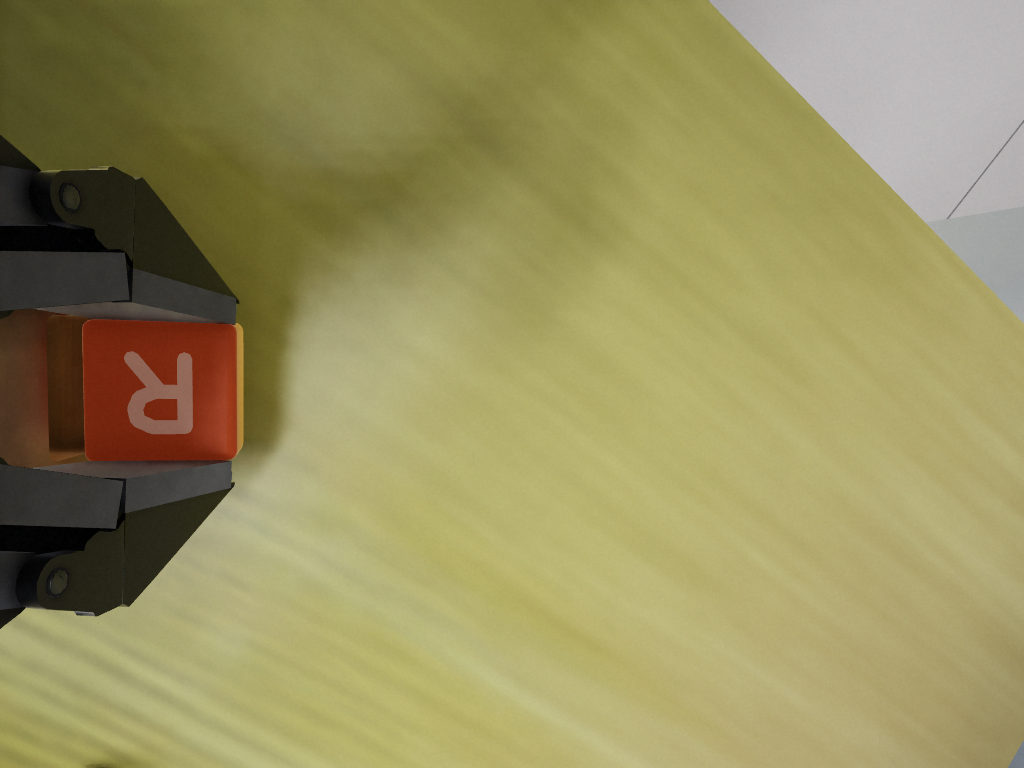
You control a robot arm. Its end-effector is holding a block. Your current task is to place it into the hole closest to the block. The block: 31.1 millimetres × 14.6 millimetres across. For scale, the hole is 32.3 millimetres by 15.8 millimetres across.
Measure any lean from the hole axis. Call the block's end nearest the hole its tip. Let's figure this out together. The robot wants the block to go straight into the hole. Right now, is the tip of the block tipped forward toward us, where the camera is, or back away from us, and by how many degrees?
Forward toward us, 14.6 degrees.

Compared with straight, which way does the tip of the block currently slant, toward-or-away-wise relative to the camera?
Toward the camera

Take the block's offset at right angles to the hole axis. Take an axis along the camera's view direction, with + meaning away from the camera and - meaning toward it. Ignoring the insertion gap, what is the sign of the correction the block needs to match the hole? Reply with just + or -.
+

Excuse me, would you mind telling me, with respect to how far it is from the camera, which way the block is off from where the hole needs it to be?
Too near the camera

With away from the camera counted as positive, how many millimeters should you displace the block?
3 mm
